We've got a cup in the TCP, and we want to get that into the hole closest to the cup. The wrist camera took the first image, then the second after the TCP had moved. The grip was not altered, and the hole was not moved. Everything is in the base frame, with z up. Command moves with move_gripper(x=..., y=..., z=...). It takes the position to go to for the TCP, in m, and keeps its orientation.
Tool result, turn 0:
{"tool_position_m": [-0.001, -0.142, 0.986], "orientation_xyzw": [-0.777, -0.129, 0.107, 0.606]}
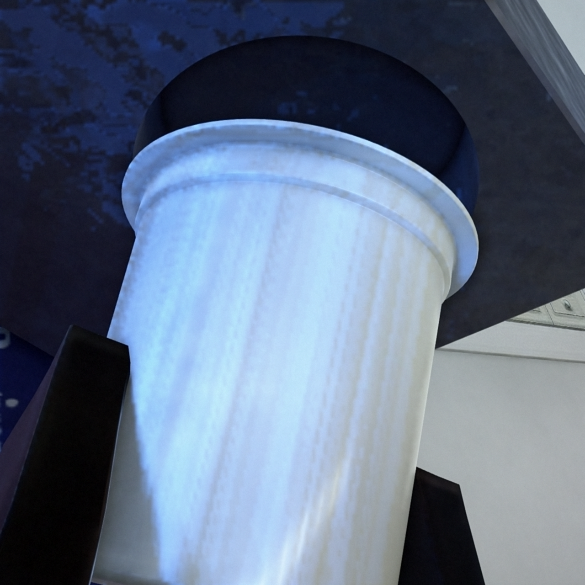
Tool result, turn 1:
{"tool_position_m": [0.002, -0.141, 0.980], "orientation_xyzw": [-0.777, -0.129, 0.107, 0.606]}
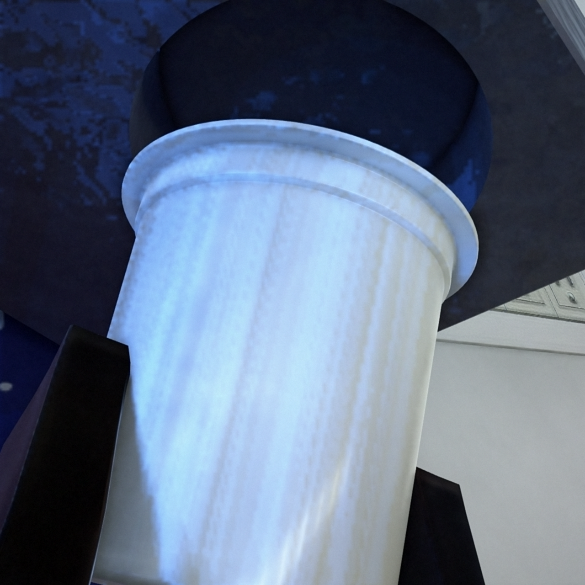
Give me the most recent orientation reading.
[-0.777, -0.129, 0.107, 0.606]
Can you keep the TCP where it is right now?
move_gripper(x=0.002, y=-0.141, z=0.980)
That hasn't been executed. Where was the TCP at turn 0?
[-0.001, -0.142, 0.986]
